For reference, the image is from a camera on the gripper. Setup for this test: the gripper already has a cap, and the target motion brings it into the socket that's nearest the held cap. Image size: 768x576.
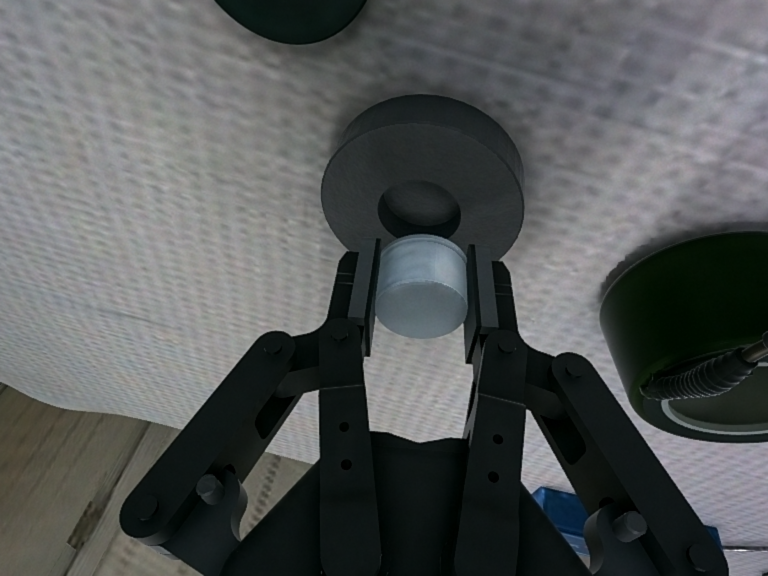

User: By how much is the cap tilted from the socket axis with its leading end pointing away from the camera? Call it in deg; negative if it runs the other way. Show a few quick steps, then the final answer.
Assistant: If it were straight, the cap would be seen about 47° from end-on
It's seen about 46° from end-on
Its tail end leans 47 - 46 = 1° closer to the camera, so its leading end points farther from the camera
=> 1
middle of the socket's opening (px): [418, 214]
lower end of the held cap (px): [422, 268]
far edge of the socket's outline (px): [412, 244]
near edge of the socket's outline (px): [425, 180]
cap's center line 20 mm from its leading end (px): [420, 309]
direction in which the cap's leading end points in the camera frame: [0.08, -0.74, 0.66]
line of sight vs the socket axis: 41°
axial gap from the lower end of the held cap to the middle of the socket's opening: 30.0 mm
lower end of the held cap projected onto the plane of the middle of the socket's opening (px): [432, 215]
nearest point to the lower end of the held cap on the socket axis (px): [407, 266]
